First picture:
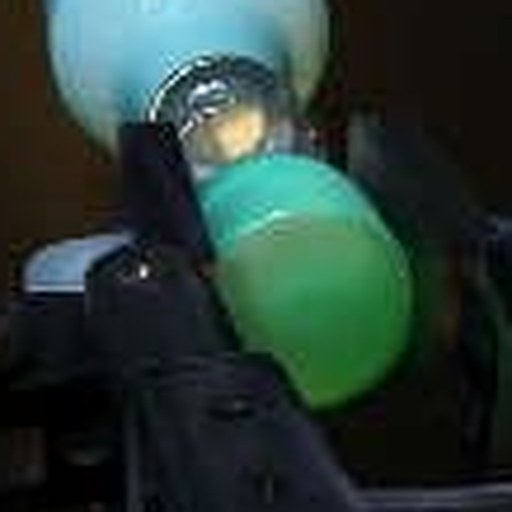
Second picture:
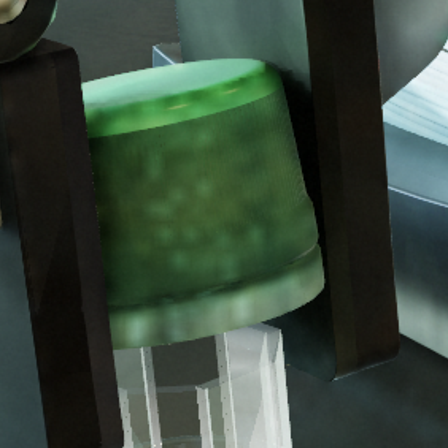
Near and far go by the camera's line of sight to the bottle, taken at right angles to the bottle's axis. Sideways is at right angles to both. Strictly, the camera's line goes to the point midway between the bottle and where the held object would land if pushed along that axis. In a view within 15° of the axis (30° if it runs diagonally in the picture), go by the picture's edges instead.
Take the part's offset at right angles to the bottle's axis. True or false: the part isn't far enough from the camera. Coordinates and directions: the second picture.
True

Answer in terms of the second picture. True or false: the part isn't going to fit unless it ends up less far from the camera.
False

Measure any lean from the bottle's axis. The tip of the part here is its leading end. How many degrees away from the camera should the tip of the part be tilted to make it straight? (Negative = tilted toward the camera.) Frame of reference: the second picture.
9°

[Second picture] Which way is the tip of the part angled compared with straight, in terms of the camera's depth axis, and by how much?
Toward the camera, 9°

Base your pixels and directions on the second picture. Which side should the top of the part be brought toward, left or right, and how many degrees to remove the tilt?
Right, 5°

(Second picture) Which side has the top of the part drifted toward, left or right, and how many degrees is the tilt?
Left, 5°

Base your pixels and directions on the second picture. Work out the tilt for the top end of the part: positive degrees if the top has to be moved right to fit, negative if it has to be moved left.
+5°

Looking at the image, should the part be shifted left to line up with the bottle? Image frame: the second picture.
Yes
